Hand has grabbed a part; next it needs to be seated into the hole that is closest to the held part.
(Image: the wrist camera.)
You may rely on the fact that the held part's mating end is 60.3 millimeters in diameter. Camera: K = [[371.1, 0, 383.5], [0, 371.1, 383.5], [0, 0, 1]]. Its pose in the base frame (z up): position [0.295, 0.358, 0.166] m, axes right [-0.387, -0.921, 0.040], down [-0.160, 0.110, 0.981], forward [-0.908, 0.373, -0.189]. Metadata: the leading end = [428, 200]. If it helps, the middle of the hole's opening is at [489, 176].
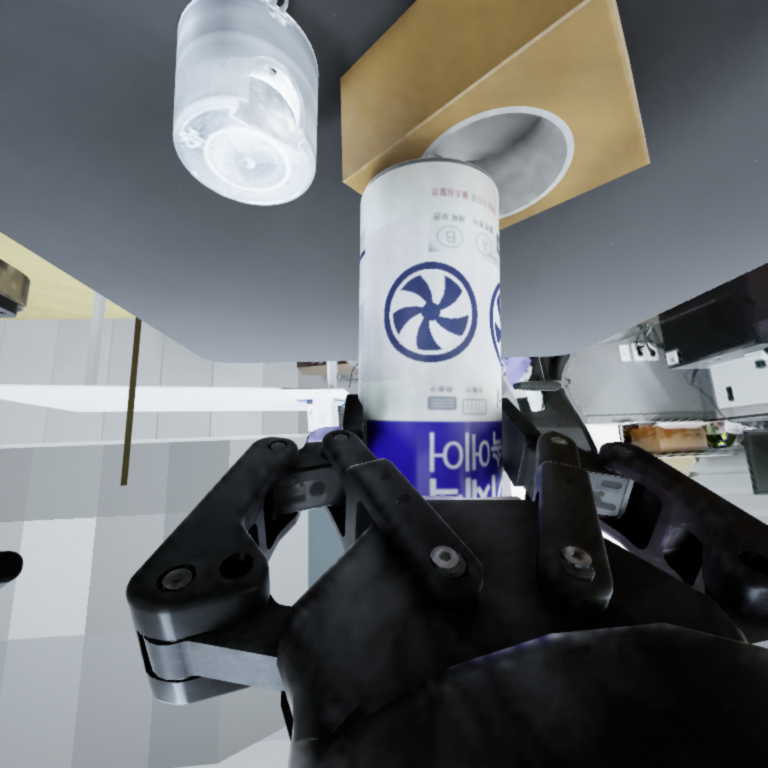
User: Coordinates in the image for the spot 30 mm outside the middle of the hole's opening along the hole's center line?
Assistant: [495, 237]
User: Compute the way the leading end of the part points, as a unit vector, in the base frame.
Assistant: [0.09, -0.09, -0.99]
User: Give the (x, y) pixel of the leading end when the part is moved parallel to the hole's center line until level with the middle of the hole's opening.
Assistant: [426, 183]
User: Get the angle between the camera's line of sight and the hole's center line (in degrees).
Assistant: 52
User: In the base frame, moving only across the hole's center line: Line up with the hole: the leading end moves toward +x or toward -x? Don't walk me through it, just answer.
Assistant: -x
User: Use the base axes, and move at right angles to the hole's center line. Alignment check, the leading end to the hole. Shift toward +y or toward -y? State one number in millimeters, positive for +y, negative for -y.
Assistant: -26.5
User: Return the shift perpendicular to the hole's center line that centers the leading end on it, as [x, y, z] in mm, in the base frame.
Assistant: [-8.3, -26.5, 0.0]
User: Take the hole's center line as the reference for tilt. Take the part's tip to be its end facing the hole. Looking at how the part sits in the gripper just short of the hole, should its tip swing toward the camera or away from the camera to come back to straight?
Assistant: Its tip should swing 6° away from the camera.
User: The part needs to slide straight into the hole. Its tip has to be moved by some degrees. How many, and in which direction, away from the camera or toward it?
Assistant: 6 degrees, away from the camera.
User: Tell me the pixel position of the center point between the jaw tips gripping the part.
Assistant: [424, 411]
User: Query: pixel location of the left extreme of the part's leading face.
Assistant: [365, 208]
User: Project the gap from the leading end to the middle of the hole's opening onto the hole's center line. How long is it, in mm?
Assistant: 8.9 mm
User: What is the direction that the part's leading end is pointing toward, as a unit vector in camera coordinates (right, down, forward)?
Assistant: [0.01, -1.00, 0.07]
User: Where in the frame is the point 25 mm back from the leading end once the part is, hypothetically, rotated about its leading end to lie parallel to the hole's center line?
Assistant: [431, 251]
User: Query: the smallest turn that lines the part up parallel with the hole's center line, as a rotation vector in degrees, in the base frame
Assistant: [5, 5, 0]
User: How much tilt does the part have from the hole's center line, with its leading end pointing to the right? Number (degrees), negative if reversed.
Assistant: +4
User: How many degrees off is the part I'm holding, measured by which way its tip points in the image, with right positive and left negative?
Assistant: 4°
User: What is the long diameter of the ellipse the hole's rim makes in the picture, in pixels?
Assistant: 155
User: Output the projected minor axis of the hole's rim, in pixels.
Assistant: 97
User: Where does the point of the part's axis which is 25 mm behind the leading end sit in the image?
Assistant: [428, 254]
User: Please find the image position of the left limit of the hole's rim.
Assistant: [419, 191]
